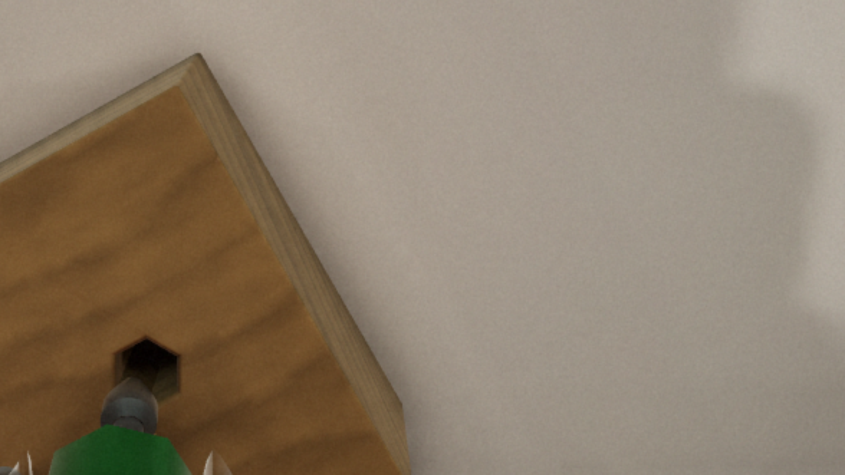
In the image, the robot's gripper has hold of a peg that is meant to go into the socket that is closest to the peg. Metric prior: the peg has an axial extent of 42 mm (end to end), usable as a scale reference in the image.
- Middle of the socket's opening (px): (146, 374)
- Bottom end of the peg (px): (133, 384)
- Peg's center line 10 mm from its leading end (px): (125, 448)
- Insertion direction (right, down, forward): [0.06, -0.13, 0.99]
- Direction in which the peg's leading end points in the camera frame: [0.00, -0.30, 0.95]
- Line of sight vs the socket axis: 20 degrees

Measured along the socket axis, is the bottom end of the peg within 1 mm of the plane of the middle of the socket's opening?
No
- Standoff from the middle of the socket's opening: 11 mm
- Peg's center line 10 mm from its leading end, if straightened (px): (116, 428)
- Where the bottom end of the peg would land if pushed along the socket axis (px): (148, 343)

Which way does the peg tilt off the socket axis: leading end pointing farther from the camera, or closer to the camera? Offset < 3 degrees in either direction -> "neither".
Closer

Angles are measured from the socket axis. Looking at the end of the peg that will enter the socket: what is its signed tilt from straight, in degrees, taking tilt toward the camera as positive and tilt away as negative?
8°

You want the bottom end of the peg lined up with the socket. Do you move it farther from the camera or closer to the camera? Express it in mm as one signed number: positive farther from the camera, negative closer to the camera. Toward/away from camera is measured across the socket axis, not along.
3

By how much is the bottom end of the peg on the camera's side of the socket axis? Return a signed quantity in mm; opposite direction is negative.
3

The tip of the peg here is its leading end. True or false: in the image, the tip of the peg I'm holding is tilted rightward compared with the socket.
False

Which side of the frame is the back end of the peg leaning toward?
Right
